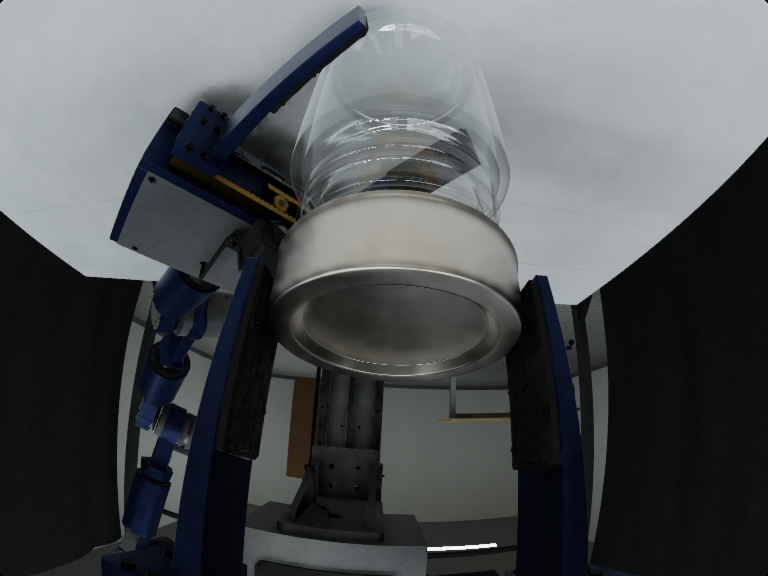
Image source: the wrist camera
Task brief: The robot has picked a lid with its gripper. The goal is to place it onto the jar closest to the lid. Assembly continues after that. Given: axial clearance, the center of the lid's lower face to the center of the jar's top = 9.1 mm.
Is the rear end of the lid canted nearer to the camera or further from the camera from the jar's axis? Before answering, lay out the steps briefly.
If it were straight, the lid would be seen about 66° from end-on
It's seen about 55° from end-on
Its rear end leans 66 - 55 = 11° nearer to the camera, so its leading end points further from the camera
Answer: nearer
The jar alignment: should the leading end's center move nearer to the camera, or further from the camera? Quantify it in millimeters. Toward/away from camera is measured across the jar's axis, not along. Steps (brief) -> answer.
Leading end at [396, 282], jar at [397, 246]
Gap along the axis ≈ 9.1 mm
Pushed straight on, it lands at [398, 256]
Its miss has a component of 9.6 px further from the camera
Scale that way ≈ 1.59 px/mm
Offset = 9.6 / 1.59 = 6.0 mm
Answer: nearer, 6.0 mm
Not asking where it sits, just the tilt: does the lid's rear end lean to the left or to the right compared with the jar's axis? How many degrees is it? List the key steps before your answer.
Leading end at [396, 282]
20 mm back along its center line: [394, 342]
If it were straight, that would be at [394, 346]
The difference has a component of 0.3 px to the right
At about 3.57 px/mm, that's 0.3 / 3.57 = 0.1 mm
Its rear end leans asin(0.1 / 20) = 0° that way
Answer: 0°
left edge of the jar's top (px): [299, 243]
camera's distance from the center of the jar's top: 10.0 cm
